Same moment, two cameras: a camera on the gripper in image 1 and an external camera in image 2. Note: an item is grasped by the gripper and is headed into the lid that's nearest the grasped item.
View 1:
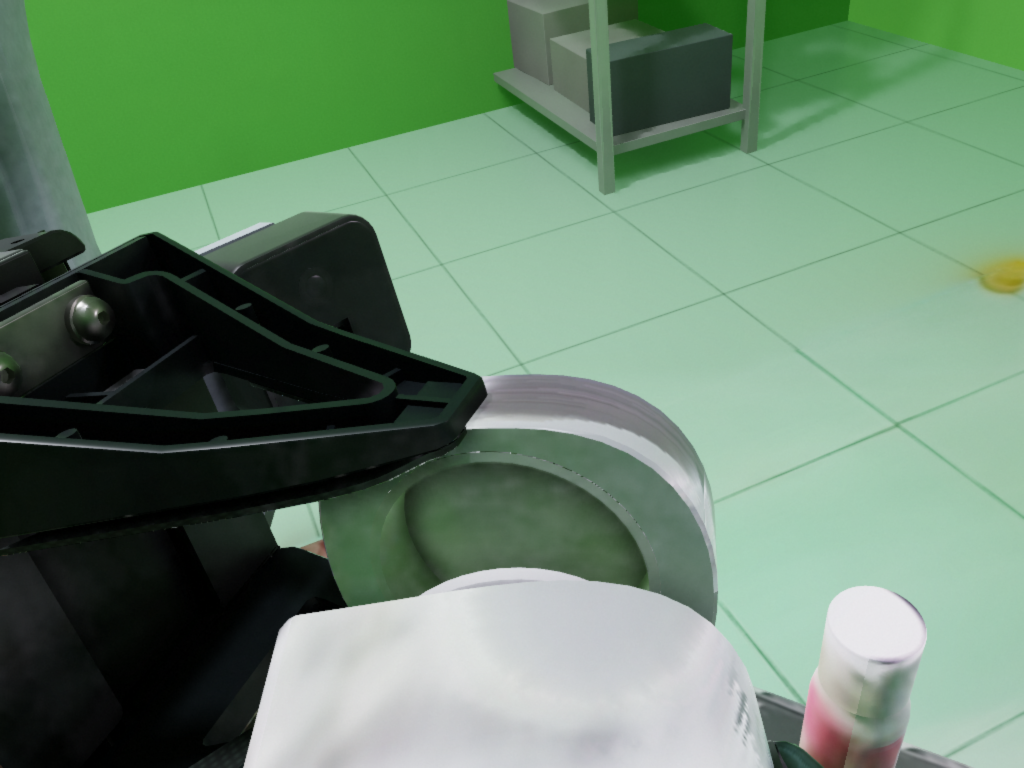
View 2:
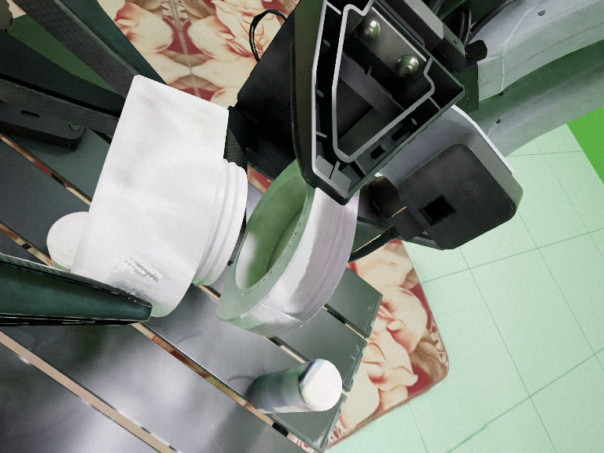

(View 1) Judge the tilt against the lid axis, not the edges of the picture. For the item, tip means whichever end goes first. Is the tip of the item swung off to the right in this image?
No.
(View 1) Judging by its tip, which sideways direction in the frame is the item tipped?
Left
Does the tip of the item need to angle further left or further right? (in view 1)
Further right
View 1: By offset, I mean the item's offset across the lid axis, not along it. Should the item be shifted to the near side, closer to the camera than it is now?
Yes
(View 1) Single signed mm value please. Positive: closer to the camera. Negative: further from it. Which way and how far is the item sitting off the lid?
-3
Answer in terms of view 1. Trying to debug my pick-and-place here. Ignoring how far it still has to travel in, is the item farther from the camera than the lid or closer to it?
Farther
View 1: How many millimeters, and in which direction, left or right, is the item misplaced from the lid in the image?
5 mm, right
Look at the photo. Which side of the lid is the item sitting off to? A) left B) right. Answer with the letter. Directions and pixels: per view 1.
B
